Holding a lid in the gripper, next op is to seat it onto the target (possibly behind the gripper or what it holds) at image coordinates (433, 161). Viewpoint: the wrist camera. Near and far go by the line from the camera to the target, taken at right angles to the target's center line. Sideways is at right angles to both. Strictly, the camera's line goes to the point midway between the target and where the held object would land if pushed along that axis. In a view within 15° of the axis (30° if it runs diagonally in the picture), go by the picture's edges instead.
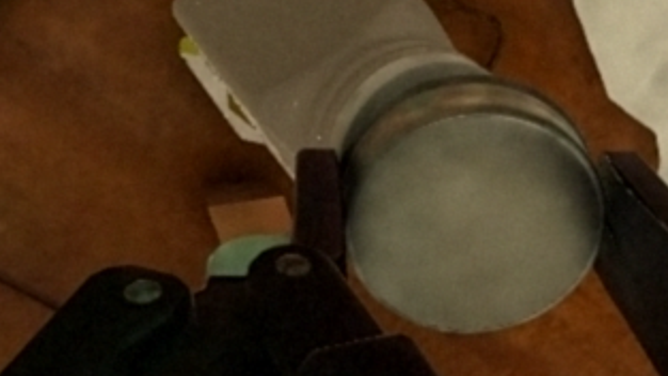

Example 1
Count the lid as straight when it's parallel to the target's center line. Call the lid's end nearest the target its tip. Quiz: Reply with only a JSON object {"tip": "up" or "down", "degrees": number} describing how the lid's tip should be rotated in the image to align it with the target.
{"tip": "down", "degrees": 19}
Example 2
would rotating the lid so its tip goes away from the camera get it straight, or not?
no
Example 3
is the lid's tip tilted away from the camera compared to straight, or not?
yes
